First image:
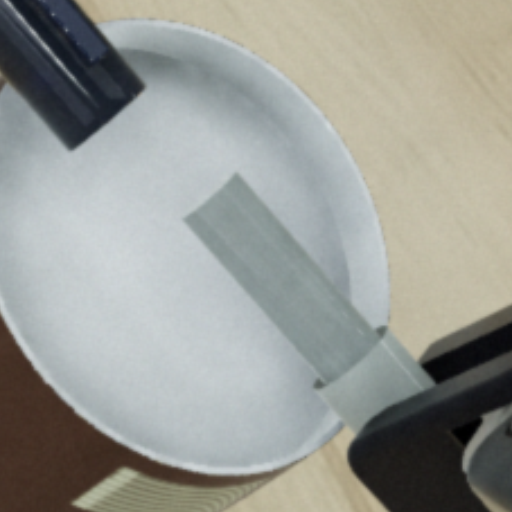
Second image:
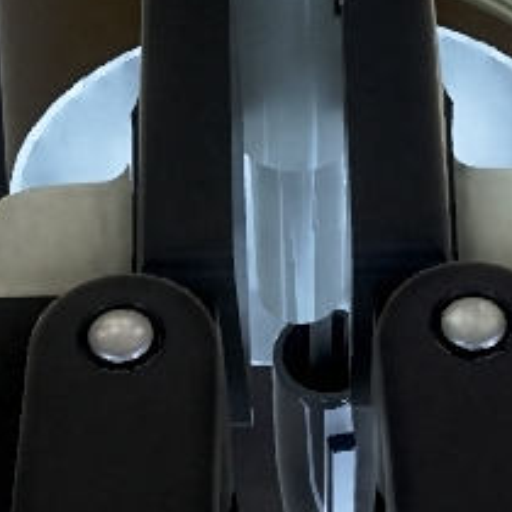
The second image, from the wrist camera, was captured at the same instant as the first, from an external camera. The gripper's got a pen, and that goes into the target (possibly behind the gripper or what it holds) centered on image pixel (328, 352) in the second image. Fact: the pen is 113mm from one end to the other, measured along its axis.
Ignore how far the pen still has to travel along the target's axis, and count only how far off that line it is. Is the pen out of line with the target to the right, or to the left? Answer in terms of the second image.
left
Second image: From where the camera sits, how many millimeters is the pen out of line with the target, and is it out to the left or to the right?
3 mm, to the left
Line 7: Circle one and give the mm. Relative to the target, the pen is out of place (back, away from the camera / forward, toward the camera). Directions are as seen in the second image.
Forward, toward the camera, 2 mm
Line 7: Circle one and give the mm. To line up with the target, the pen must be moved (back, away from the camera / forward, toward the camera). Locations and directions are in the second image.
Back, away from the camera, 2 mm
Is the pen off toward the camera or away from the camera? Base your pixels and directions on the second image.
toward the camera
